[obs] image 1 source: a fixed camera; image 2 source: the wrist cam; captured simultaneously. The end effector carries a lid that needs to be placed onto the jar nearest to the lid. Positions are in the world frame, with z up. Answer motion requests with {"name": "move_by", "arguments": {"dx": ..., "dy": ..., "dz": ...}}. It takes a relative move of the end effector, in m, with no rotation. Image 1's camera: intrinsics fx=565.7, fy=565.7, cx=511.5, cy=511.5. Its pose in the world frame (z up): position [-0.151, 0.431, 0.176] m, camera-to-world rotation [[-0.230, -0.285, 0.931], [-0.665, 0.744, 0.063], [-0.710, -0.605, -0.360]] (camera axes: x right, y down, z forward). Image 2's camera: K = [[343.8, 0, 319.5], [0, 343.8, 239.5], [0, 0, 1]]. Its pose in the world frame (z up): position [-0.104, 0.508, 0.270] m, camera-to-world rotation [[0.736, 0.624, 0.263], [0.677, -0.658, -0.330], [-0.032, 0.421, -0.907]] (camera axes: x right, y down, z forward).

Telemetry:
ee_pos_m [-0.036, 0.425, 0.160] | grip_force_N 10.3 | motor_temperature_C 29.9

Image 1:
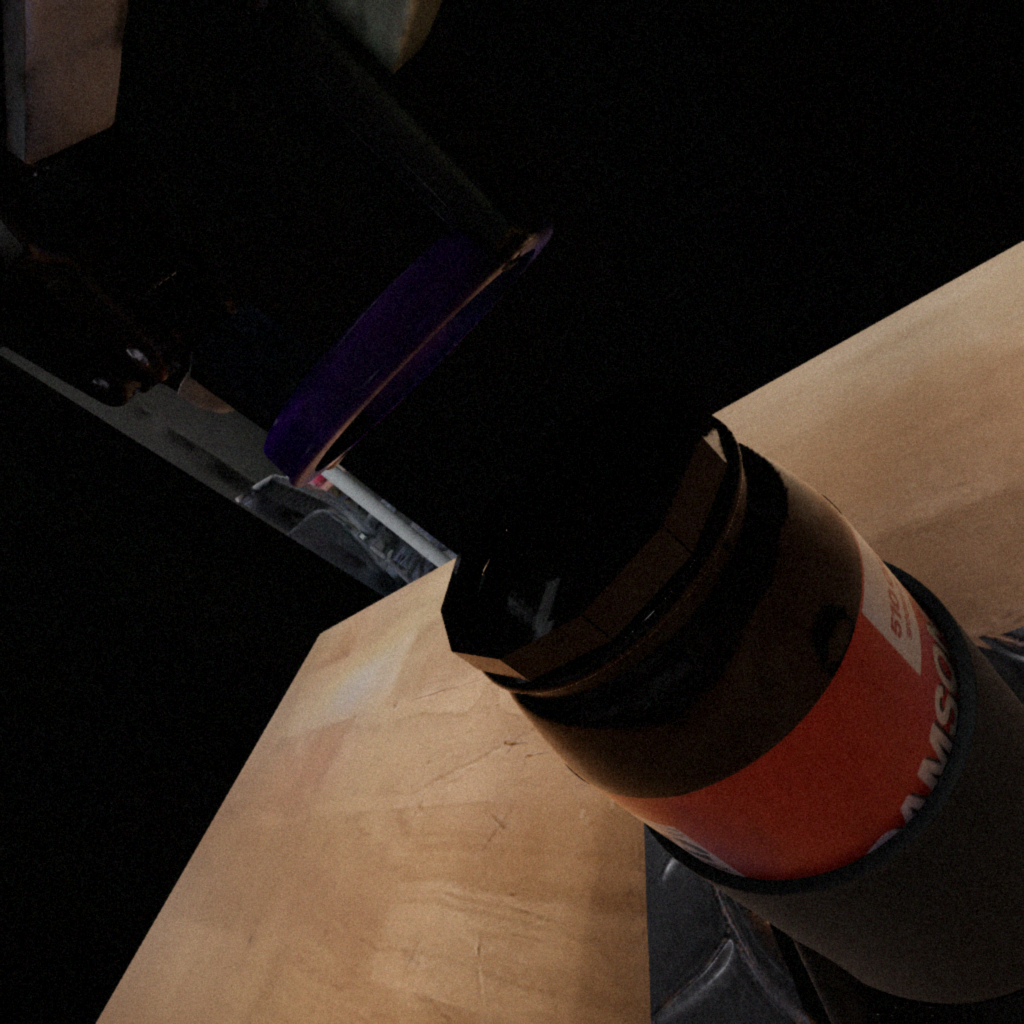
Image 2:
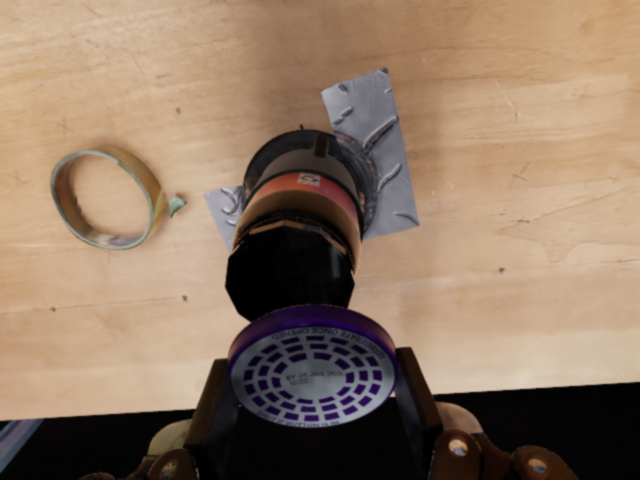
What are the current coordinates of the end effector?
[-0.036, 0.425, 0.160]
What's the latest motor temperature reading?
29.9 C
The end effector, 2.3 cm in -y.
{"name": "move_by", "arguments": {"dx": 0.000, "dy": -0.023, "dz": 0.000}}
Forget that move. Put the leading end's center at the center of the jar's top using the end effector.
{"name": "move_by", "arguments": {"dx": -0.021, "dy": 0.004, "dz": -0.031}}
